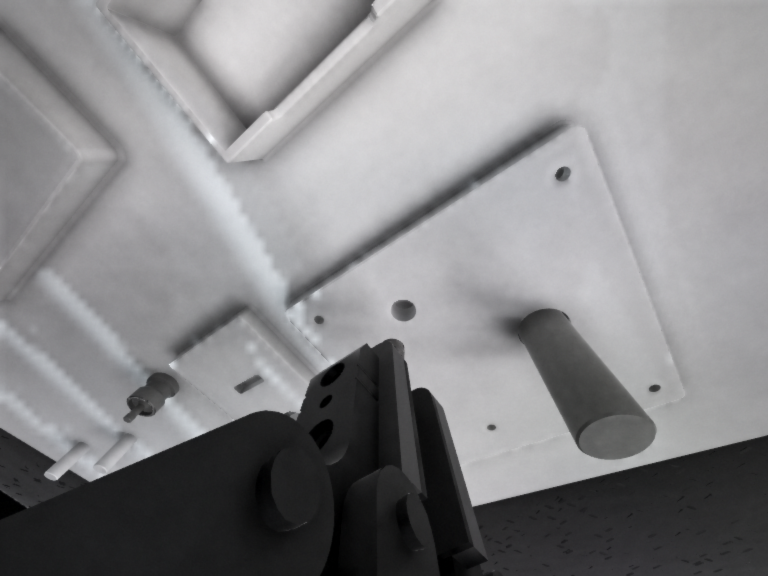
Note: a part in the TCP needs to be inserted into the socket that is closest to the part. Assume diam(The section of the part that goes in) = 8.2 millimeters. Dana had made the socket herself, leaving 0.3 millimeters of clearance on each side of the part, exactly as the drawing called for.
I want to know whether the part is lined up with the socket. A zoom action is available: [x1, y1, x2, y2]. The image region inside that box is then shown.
[350, 290, 450, 390]
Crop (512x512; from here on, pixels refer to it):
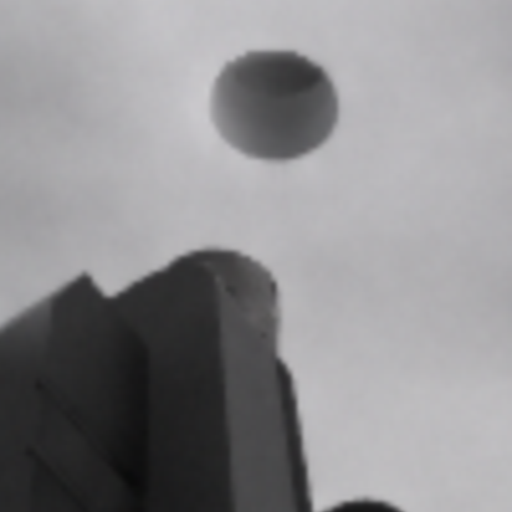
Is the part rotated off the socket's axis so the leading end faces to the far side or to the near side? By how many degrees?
Far side, 2 degrees
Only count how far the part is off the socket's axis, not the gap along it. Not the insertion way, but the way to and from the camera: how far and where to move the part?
6.4 mm closer to the camera
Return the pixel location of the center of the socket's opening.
(272, 107)
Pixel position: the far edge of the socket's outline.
(266, 160)
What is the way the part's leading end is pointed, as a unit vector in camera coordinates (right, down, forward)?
[0.08, -0.42, 0.90]
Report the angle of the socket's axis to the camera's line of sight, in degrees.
31 degrees
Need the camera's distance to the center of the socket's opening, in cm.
10.5 cm
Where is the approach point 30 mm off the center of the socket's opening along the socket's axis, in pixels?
(246, 407)
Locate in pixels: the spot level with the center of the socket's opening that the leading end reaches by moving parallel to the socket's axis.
(230, 178)
